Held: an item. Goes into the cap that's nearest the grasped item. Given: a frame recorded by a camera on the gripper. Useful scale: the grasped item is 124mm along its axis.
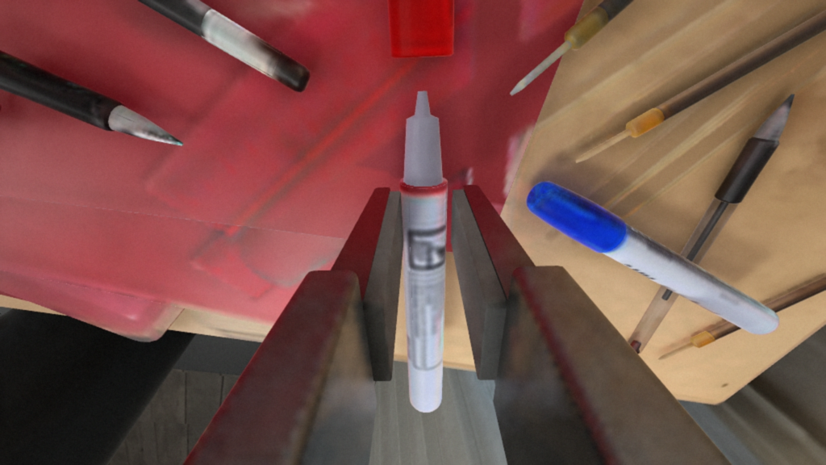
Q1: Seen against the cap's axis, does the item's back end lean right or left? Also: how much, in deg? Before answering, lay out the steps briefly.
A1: Leading end at [422, 91]
50 mm back along its center line: [422, 254]
If it were straight, that would be at [425, 248]
The difference has a component of 2.7 px left
At about 2.91 px/mm, that's 2.7 / 2.91 = 0.9 mm
Its back end leans asin(0.9 / 50) = 1° that way, so its leading end points right
So: Left, 1°

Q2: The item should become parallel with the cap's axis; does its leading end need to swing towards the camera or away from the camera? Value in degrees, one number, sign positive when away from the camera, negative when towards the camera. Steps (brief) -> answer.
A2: Leading end at [422, 91]
50 mm back along its center line: [422, 254]
If it were straight, that would be at [425, 248]
The difference has a component of 6.7 px towards the camera
At about 1.64 px/mm, that's 6.7 / 1.64 = 4.1 mm
Its back end leans asin(4.1 / 50) = 5° that way, so its leading end points away from the camera
So: -5

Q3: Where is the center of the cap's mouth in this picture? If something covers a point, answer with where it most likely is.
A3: [422, 57]

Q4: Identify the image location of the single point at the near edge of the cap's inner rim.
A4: [422, 57]

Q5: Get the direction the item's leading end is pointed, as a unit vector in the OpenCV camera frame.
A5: [-0.01, -0.90, -0.43]

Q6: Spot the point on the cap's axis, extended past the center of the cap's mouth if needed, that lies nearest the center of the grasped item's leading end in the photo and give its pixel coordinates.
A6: [422, 90]

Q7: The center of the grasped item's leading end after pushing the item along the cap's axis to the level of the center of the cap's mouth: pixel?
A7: [421, 57]

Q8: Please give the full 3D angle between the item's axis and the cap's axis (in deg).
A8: 5°
